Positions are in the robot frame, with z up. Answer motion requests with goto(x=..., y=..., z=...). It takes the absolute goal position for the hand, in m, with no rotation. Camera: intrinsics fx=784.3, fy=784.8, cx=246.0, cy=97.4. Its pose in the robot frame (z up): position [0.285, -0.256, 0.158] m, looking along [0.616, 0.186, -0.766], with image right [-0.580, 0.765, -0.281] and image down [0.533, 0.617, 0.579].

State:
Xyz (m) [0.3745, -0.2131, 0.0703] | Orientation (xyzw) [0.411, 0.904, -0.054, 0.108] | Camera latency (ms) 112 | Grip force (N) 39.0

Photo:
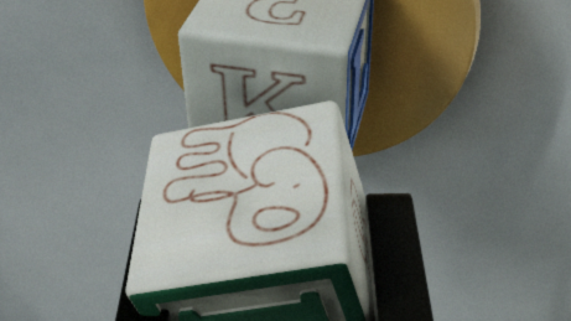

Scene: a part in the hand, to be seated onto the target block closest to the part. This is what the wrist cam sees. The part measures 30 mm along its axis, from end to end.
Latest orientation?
[0.411, 0.904, -0.054, 0.108]
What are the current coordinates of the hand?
[0.3745, -0.2131, 0.0703]
